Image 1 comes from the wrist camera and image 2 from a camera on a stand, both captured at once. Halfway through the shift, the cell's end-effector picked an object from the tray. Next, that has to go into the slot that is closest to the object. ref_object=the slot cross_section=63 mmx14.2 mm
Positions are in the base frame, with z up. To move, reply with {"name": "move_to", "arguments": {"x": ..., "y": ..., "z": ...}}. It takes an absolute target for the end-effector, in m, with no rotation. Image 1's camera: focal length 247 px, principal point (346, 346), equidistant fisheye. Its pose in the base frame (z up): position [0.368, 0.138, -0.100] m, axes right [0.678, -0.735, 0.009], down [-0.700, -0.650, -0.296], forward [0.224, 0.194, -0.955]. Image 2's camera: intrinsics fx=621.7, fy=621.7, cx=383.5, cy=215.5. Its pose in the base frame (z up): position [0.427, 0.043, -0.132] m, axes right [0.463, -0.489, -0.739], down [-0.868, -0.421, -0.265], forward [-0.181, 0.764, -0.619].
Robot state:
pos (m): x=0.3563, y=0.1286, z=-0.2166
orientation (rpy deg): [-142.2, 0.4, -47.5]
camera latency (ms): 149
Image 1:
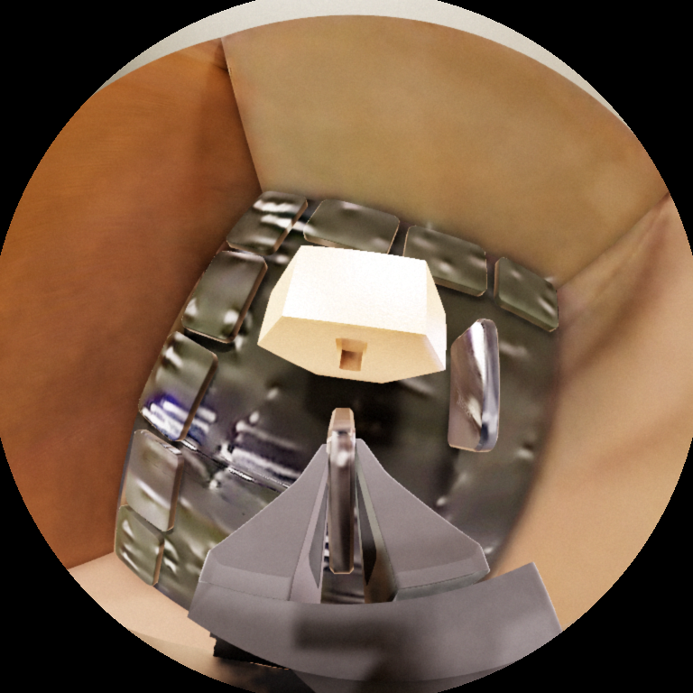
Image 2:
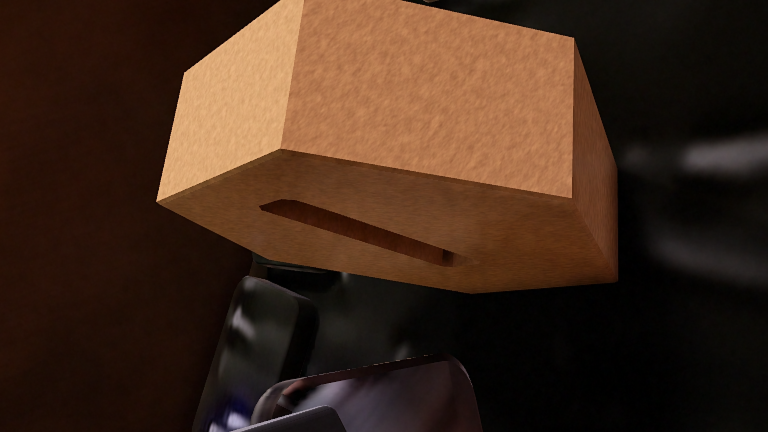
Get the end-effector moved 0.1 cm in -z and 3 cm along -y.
{"name": "move_to", "arguments": {"x": 0.3563, "y": 0.0986, "z": -0.2176}}
